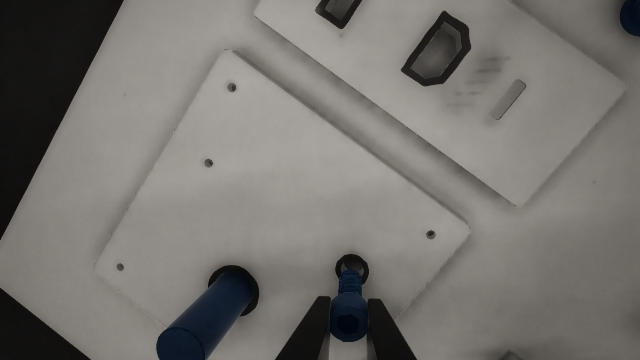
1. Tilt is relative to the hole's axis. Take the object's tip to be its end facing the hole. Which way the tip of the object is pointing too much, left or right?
It points too much to the left.

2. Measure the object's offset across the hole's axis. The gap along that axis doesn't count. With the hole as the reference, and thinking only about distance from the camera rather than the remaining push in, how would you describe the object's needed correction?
Closer to the camera

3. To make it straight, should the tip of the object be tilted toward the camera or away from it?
The tip should be tilted 4° away from the camera.

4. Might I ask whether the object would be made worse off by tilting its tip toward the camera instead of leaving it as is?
Yes
